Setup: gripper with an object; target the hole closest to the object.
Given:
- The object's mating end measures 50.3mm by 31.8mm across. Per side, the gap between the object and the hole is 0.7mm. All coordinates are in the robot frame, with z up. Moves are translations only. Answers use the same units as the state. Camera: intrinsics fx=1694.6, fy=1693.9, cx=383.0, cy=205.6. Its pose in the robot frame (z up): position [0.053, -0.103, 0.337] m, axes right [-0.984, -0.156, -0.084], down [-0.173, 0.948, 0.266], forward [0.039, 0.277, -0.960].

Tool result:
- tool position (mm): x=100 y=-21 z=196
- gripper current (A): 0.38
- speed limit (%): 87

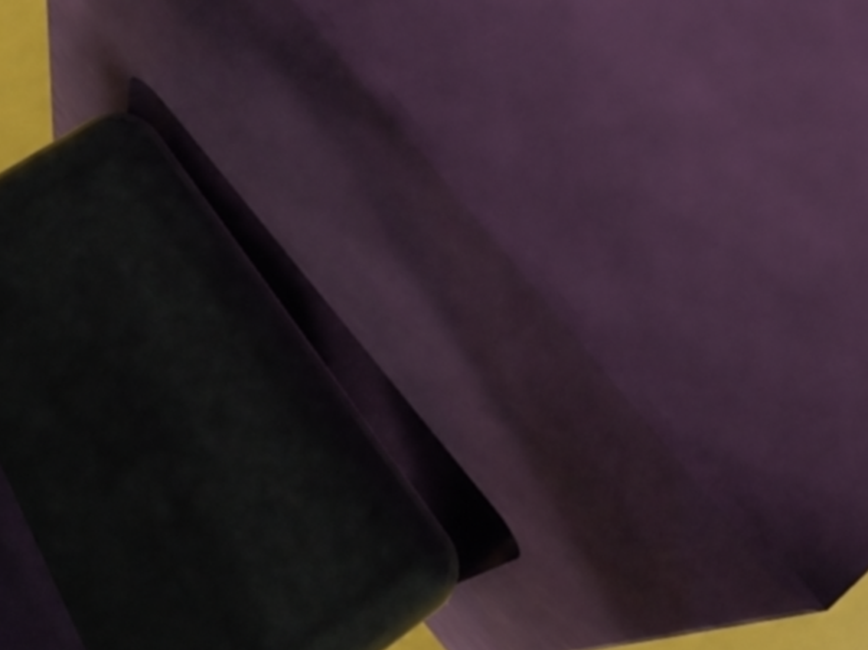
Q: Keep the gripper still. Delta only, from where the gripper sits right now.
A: x=0 y=0 z=0
